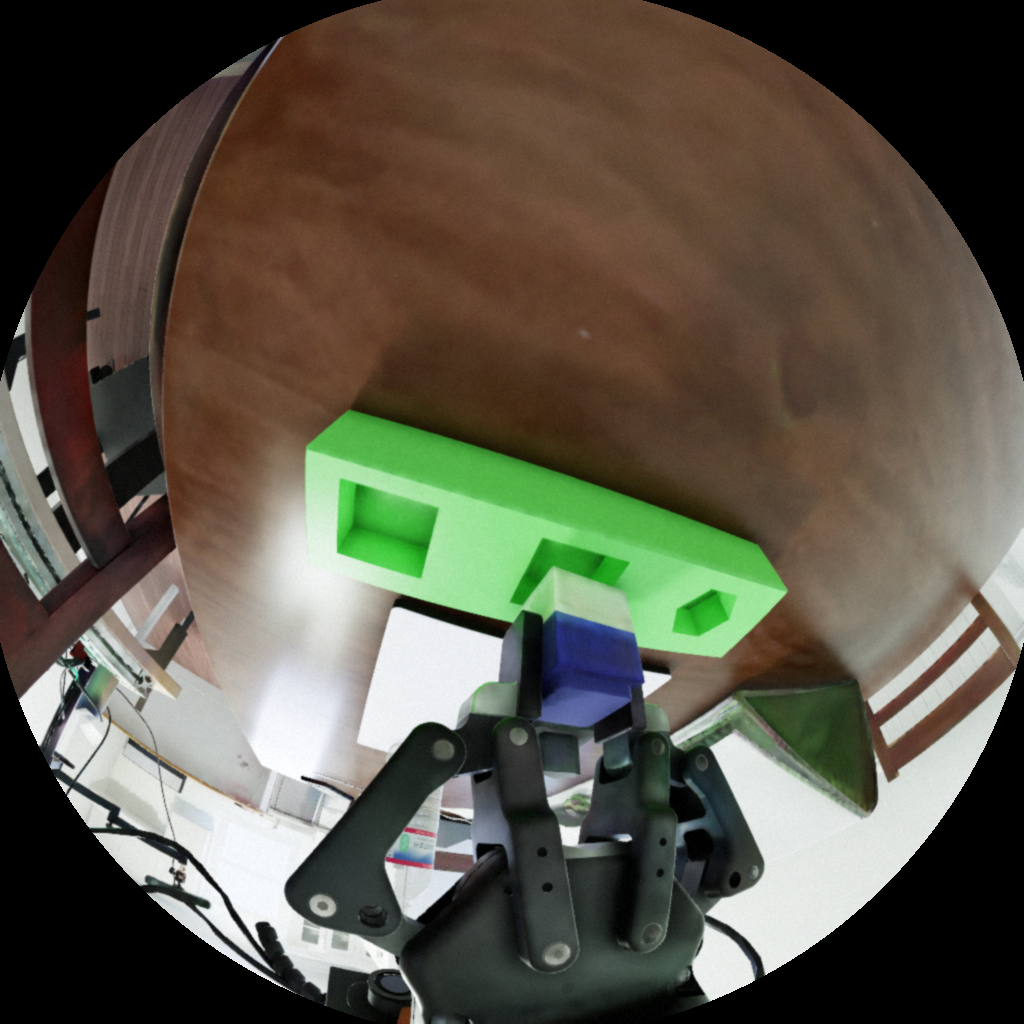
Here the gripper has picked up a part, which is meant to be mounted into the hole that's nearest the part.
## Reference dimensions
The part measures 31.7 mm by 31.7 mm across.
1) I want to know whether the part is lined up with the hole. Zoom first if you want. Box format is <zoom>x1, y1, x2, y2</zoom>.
<zoom>400, 450, 710, 760</zoom>
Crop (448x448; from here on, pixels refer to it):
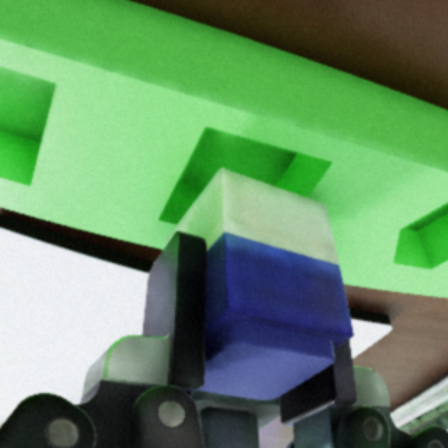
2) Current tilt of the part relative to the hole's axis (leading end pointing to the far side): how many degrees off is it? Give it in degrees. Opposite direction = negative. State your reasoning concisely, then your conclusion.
If it were straight, the part would be seen about 50° from end-on
It's seen about 51° from end-on
Its back end leans 51 - 50 = 1° to the far side, so its leading end points to the near side
Answer: -1
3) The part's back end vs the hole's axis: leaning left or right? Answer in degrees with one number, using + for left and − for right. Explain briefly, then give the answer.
Leading end at [243, 223]
30 mm back along its center line: [251, 321]
If it were straight, that would be at [253, 320]
The difference has a component of 2.4 px left
At about 4.38 px/mm, that's 2.4 / 4.38 = 0.5 mm
Its back end leans asin(0.5 / 30) = 1° that way, so its leading end points right
Answer: 1
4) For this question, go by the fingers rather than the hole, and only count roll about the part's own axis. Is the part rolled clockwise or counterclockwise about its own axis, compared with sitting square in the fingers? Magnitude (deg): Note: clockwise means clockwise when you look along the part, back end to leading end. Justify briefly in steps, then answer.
Across its leading end, its midline runs from [190, 206] to [292, 238]
Square in the fingers, that would run from [188, 208] to [294, 236]
So it's rolled about 3° clockwise
Answer: 3 deg clockwise
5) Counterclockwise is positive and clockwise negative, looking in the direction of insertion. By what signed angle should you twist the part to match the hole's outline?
+6°
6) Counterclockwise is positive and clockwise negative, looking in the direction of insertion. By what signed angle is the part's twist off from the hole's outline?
-6°
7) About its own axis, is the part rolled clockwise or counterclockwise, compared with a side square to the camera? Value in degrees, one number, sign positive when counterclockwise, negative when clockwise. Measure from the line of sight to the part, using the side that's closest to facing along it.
-34
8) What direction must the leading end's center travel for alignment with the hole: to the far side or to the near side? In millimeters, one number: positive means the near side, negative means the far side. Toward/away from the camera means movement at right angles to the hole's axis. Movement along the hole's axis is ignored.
8.5
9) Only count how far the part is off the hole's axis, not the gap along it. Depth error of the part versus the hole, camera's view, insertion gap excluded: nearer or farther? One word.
farther
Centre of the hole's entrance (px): [242, 193]
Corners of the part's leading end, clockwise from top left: [220, 166], [326, 203], [261, 268], [164, 240]
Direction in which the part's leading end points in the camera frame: [0.04, -0.58, 0.81]
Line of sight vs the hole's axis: 46 deg
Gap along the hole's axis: 3.0 mm
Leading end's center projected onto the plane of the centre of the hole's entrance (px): [242, 215]
